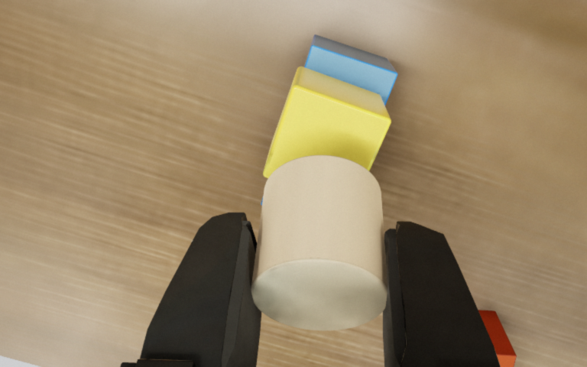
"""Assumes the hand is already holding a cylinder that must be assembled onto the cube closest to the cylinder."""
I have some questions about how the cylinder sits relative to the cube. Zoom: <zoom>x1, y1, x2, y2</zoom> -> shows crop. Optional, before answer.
<zoom>230, 0, 560, 330</zoom>
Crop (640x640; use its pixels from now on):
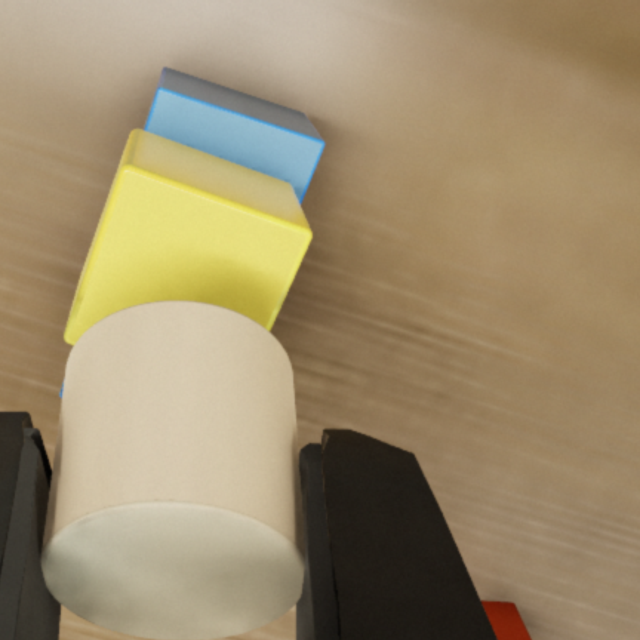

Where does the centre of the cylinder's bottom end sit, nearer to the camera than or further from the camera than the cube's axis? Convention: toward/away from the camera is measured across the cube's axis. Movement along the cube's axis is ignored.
Further

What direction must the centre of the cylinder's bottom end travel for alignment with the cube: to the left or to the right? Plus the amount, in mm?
0.5 mm right

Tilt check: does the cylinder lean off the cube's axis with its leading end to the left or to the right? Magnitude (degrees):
1° right

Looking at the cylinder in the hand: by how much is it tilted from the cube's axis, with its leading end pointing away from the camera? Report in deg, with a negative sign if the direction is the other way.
-23

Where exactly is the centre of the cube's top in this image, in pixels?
(183, 289)

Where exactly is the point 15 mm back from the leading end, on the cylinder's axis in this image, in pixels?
(175, 471)

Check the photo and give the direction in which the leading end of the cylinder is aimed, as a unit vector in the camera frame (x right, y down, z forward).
[0.07, -0.73, 0.68]

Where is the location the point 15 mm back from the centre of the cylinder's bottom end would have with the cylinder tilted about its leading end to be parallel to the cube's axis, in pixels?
(177, 433)

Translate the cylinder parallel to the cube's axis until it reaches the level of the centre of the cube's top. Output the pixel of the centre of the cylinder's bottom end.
(179, 330)

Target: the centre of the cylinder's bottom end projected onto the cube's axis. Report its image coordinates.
(183, 333)
